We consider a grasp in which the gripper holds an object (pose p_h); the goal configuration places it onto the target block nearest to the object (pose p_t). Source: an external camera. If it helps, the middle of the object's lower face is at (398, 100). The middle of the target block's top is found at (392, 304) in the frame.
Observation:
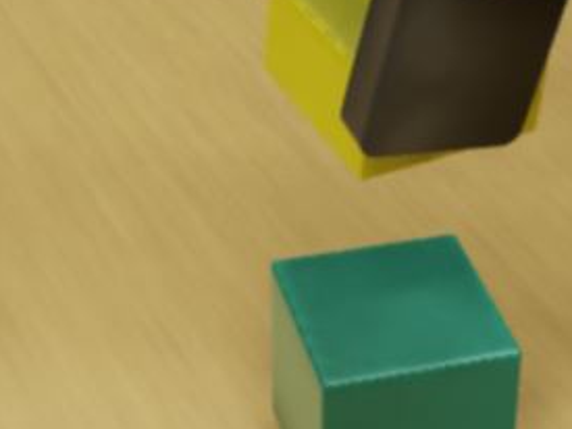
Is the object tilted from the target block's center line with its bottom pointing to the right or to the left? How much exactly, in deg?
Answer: Left, 4°

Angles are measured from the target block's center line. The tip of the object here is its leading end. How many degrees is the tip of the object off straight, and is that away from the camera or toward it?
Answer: 6°, away from the camera

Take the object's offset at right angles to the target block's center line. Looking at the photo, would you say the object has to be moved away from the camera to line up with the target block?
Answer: No

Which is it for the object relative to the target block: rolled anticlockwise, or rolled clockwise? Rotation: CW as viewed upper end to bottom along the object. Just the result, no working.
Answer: Anticlockwise
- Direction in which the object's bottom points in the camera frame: [-0.14, 0.77, 0.63]
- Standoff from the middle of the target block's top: 31 mm
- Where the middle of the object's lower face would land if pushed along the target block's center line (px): (393, 294)
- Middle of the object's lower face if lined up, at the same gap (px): (398, 109)
